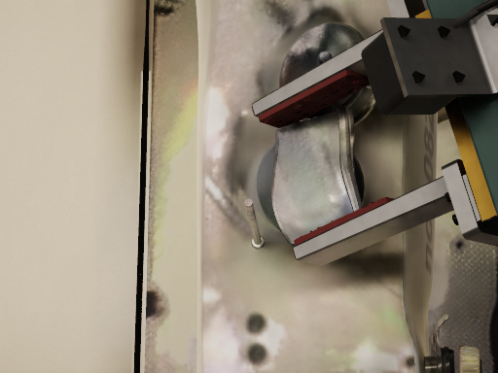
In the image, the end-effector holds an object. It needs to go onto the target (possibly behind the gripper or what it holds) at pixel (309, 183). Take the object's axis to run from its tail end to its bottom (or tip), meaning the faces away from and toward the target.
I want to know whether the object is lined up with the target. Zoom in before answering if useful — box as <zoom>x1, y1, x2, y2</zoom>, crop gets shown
<zoom>210, 50, 440, 280</zoom>
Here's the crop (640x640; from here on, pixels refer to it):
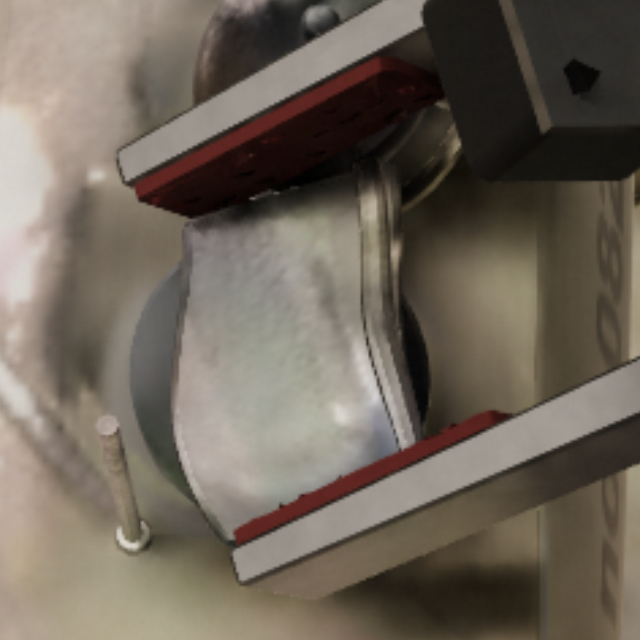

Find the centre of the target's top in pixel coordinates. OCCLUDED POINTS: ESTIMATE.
(278, 372)

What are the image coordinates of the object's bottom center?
(290, 359)

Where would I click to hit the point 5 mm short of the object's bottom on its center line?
(289, 346)

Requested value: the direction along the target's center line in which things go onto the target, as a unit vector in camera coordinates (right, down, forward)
[0.07, 0.31, 0.95]

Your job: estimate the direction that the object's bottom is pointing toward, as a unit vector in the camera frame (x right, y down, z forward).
[0.06, 0.32, 0.95]

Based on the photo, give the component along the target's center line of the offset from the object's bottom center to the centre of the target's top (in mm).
4.8

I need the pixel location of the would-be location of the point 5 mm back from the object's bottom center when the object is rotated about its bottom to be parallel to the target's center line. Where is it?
(289, 346)

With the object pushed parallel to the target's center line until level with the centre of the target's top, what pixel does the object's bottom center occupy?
(292, 370)

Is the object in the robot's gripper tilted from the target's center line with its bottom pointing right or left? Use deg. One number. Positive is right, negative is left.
-1

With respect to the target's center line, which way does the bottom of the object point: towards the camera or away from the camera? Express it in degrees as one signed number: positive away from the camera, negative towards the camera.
0

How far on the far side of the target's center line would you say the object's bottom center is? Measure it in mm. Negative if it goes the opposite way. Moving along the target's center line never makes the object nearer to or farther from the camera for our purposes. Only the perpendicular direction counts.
0.0
